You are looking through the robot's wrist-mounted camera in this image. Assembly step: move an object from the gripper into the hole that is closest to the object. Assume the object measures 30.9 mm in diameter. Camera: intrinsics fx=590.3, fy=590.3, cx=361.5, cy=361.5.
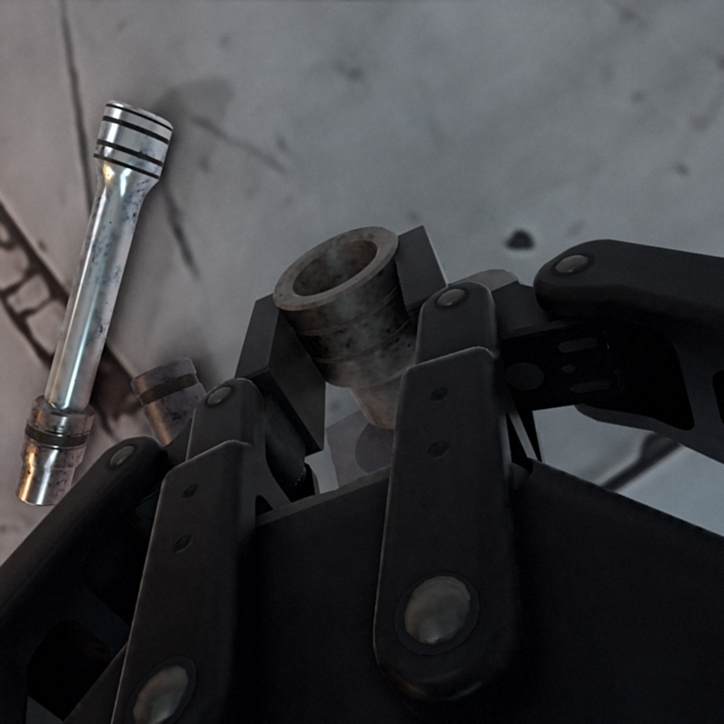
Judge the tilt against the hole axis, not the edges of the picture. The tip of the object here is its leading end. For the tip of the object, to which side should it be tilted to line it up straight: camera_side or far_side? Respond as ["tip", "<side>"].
["tip", "camera_side"]

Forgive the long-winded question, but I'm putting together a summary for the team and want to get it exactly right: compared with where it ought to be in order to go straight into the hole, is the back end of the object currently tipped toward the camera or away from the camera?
Toward

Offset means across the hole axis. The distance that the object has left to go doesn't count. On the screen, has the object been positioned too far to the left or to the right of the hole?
It has been positioned too far to the right.

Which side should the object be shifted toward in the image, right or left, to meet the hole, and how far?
Left, 4.4 mm

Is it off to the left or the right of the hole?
right

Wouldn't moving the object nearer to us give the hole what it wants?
No

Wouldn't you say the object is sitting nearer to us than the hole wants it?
Yes
